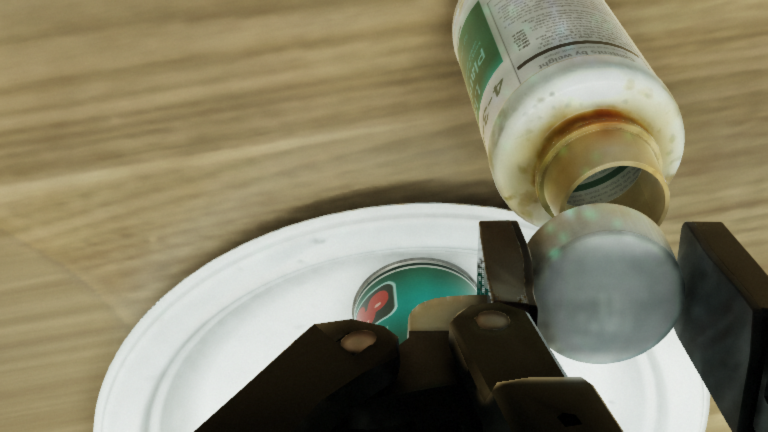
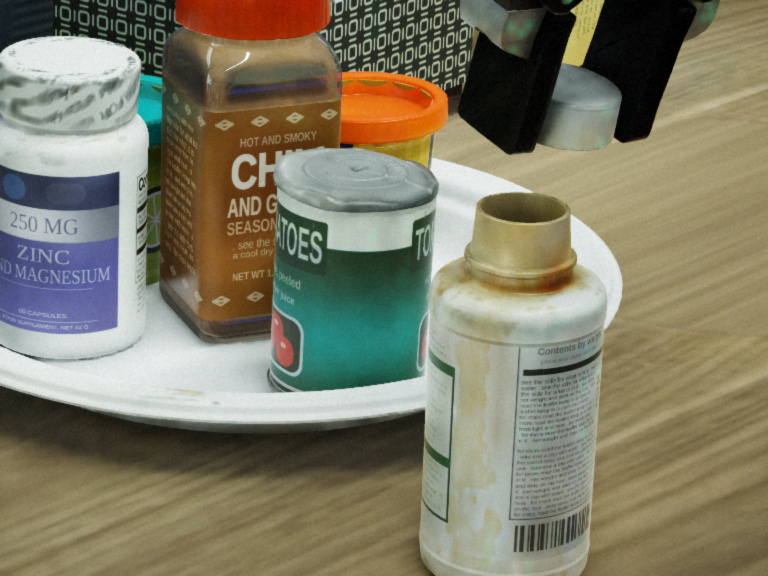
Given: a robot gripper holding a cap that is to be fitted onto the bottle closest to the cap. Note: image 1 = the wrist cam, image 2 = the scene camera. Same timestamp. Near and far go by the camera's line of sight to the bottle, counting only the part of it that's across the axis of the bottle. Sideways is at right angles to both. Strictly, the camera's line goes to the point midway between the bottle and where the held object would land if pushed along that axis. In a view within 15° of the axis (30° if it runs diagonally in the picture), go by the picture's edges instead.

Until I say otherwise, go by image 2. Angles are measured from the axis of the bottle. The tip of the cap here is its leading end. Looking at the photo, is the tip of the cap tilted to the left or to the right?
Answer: To the left.
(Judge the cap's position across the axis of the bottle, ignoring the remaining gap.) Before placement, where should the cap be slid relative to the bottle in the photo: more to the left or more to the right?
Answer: It should be slid more to the left.
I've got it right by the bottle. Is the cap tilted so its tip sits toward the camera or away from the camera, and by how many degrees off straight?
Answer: Tip away from the camera, 3.9°
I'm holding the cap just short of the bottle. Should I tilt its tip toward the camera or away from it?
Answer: Toward the camera.
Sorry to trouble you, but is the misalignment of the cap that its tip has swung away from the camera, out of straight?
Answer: Yes
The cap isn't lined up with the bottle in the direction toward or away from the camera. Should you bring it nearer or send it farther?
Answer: Nearer
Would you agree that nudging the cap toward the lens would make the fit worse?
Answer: No
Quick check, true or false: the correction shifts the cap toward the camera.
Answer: True
